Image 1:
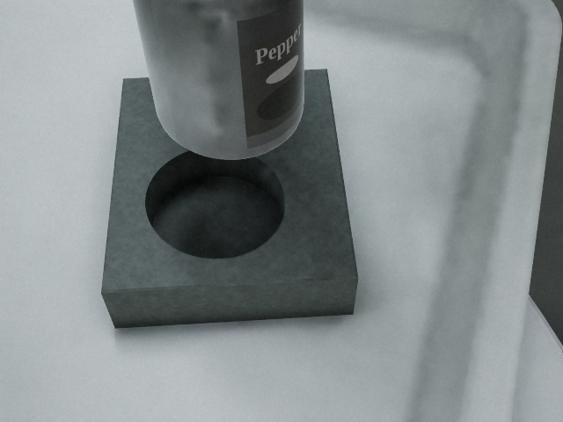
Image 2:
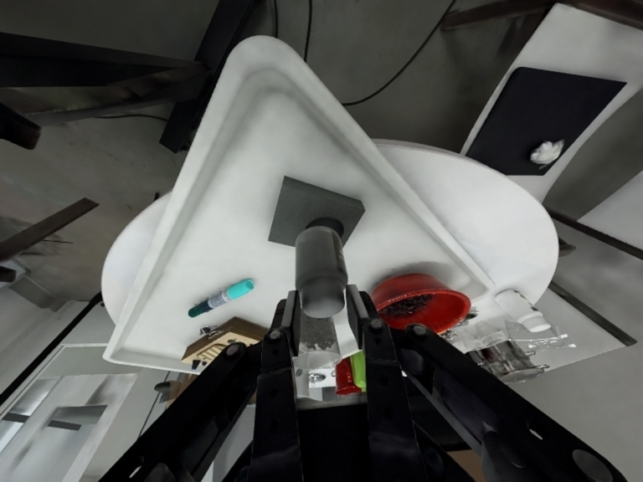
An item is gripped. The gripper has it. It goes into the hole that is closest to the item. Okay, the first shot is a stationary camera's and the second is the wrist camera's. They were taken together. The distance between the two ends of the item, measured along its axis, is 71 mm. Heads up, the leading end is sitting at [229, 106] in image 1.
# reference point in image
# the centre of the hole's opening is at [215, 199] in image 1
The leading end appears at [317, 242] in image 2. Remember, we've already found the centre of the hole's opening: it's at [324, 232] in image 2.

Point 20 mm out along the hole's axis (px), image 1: [210, 156]
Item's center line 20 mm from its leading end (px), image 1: [225, 53]
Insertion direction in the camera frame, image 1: [0.01, 0.61, 0.80]
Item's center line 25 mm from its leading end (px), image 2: [319, 260]
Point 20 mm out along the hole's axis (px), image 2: [325, 244]
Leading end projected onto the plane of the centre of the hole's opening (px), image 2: [316, 225]
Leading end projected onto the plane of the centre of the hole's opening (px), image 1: [235, 169]

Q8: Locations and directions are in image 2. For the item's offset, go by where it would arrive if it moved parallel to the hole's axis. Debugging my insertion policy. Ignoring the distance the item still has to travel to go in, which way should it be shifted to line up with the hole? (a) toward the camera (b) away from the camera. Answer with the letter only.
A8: b

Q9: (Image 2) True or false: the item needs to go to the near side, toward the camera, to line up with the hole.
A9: False

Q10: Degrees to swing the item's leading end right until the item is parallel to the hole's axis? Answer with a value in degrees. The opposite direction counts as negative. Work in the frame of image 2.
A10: +1
